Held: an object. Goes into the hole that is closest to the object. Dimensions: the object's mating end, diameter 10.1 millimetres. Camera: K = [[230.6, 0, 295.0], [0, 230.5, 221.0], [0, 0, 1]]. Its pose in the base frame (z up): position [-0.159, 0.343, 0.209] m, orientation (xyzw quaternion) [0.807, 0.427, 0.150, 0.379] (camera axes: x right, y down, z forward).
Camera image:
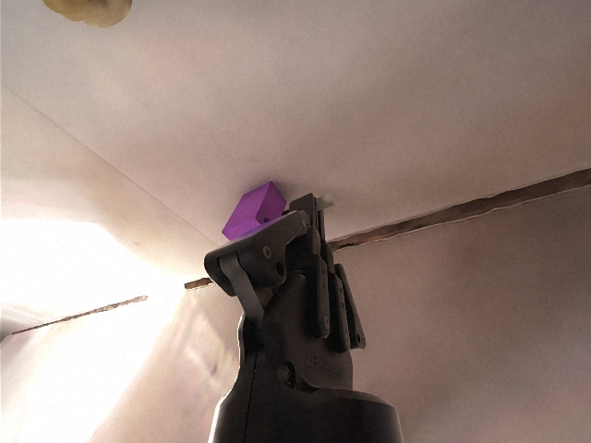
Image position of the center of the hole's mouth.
(267, 223)
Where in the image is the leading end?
(284, 217)
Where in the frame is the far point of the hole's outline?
(270, 221)
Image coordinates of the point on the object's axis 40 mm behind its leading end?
(327, 200)
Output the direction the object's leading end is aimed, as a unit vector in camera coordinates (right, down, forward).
[-0.84, 0.32, 0.44]
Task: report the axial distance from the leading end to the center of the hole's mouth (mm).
16 mm
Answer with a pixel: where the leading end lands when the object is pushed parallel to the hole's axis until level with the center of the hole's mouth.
(269, 222)
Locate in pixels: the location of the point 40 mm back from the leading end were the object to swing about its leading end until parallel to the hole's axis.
(326, 200)
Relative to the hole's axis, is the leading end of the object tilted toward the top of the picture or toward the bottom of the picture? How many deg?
0°
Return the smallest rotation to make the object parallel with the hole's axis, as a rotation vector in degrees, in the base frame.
[0, 0, 0]
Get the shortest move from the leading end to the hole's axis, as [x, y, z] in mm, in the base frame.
[-2.4, 0.1, 2.2]
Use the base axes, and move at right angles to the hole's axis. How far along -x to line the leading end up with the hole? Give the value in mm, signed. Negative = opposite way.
2
